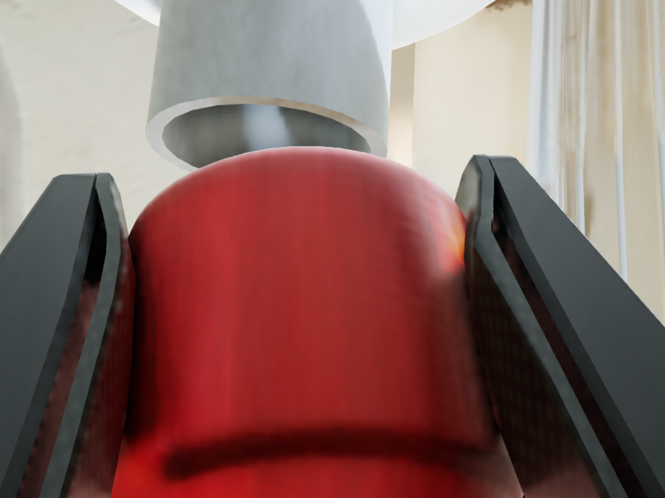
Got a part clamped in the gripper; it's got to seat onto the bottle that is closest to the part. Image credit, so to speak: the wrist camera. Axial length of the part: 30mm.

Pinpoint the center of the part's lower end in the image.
(299, 250)
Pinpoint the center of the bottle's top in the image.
(266, 149)
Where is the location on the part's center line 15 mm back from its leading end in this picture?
(307, 419)
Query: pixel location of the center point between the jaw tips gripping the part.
(299, 238)
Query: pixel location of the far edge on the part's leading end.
(294, 335)
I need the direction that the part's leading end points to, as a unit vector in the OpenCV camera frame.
[-0.05, -0.80, 0.60]
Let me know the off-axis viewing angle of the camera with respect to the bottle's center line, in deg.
68
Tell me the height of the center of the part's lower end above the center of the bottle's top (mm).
11
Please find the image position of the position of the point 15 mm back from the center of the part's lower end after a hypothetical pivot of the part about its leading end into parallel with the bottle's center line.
(285, 436)
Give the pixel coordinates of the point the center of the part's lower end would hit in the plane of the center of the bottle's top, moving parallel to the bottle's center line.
(307, 125)
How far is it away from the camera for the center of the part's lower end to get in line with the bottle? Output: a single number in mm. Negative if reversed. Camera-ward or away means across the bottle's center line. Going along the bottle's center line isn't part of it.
+6
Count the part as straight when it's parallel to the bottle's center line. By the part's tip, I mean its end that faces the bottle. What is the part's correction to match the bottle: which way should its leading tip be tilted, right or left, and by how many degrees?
Right, 5 degrees
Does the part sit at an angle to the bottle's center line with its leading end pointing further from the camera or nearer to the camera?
Further
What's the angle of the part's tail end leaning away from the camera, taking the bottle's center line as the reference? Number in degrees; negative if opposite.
-20
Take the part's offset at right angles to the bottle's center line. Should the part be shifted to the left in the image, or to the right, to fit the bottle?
It should be shifted to the left.
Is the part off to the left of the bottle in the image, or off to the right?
It's off to the right.
